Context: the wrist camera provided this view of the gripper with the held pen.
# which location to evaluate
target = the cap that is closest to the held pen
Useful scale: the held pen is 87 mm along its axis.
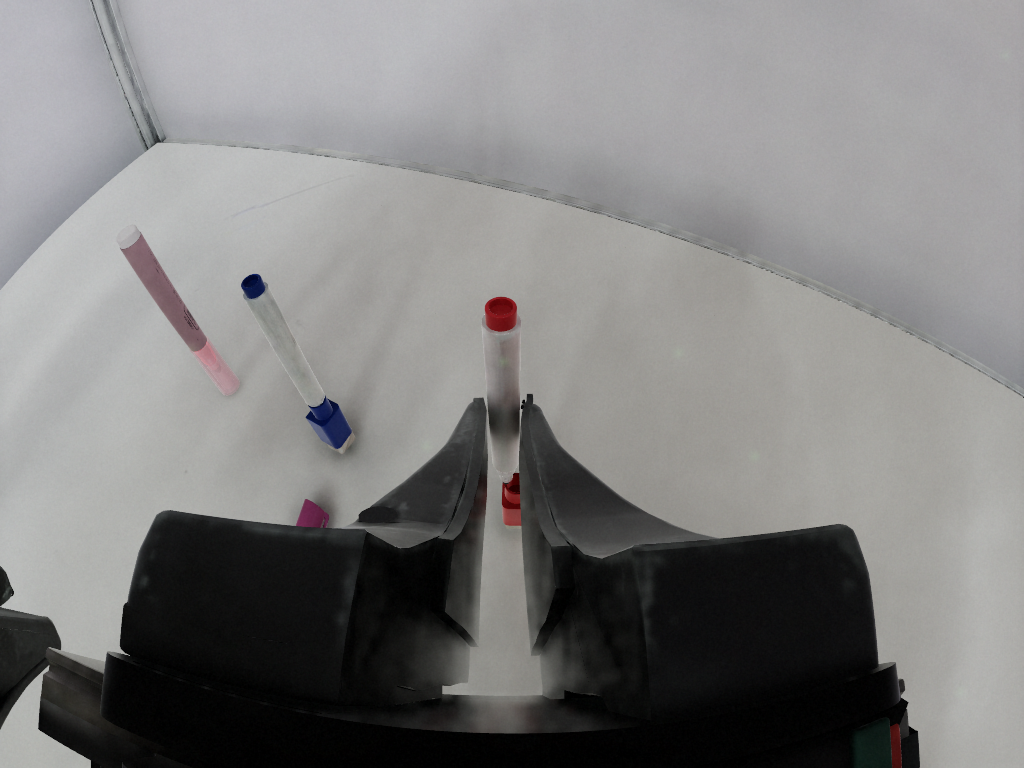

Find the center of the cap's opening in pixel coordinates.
(516, 483)

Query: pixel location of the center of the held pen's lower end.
(506, 481)

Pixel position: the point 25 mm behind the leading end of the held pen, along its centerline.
(505, 447)

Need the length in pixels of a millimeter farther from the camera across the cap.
2.5

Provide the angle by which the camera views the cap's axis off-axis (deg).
22

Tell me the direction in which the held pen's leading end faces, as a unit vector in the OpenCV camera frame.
[0.01, 0.63, 0.78]

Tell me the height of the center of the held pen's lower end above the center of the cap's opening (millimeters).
1

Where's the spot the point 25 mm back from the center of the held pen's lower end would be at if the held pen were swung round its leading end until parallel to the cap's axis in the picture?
(506, 452)

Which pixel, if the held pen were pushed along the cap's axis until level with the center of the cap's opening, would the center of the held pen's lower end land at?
(506, 482)

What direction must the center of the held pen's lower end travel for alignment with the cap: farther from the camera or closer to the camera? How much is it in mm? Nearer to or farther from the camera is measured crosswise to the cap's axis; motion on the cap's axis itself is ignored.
0 mm

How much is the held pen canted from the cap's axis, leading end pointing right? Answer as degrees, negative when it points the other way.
+1

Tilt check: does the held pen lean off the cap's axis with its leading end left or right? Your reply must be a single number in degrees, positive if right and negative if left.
+1

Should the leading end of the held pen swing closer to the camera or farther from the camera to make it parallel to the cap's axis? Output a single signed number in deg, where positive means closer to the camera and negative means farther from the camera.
-5

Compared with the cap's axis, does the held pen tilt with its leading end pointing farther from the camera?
no

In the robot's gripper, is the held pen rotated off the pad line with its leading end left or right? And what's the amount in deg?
0°
